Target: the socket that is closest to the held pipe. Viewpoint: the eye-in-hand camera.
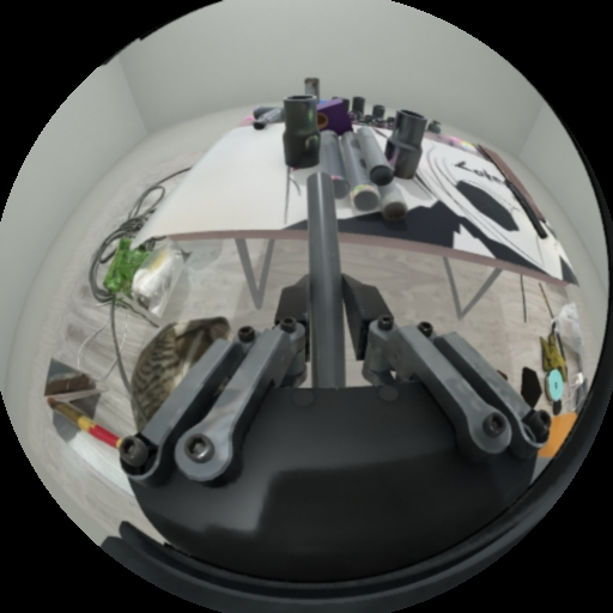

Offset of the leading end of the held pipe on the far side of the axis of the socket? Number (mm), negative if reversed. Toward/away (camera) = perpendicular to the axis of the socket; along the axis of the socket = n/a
1.1

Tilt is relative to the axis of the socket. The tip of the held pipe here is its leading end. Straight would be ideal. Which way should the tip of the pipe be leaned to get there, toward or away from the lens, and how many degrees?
Away from the lens, 14.2°

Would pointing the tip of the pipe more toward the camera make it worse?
Yes

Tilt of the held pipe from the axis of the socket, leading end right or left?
left

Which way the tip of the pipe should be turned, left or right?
It should be turned to the right.

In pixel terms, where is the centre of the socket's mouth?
(318,120)

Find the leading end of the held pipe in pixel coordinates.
(319,180)

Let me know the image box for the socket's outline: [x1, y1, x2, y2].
[310, 114, 326, 127]

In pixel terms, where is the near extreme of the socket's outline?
(318,114)

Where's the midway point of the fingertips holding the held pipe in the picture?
(325,277)

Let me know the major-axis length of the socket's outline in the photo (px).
16

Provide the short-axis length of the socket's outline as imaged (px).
13

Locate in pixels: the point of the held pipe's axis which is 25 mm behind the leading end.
(321,206)

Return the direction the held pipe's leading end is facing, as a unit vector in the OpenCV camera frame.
[-0.02, -0.98, 0.19]

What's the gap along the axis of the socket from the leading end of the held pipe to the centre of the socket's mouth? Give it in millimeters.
Hard to tell from this far: about 138 to 170 mm. A closer look would help.
